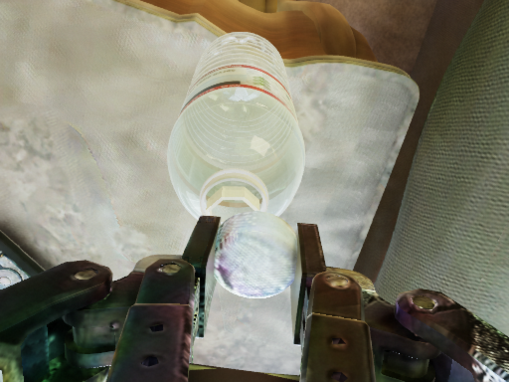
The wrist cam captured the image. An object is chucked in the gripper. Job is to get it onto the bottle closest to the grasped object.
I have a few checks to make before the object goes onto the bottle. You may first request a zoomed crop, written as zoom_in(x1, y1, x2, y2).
zoom_in(130, 110, 360, 340)
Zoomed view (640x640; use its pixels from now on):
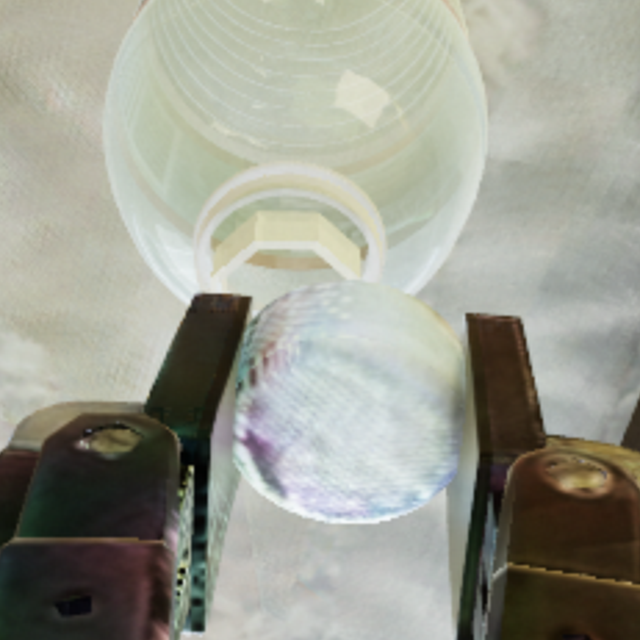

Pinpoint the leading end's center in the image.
(350, 377)

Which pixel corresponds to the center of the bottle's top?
(286, 304)

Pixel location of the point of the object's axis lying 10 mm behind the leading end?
(345, 435)

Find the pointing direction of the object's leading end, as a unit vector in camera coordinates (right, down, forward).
[0.06, -0.52, 0.85]

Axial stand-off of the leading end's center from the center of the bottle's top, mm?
29.4 mm

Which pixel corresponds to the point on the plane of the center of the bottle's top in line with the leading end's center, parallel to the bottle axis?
(348, 243)

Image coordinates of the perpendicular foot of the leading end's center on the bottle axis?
(277, 444)

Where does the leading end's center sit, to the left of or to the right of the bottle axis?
Right

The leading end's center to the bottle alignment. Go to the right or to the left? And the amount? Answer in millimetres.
Left, 8.2 mm

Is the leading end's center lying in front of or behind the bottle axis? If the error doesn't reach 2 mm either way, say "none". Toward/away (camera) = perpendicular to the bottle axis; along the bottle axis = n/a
In front

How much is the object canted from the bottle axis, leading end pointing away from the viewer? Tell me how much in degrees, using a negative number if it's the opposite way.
-1.3

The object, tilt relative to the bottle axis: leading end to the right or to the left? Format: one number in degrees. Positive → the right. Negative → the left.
3.5

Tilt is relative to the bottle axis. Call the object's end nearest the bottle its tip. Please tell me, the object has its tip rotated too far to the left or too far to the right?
Too far to the right.

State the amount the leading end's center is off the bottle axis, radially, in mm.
12.8 mm
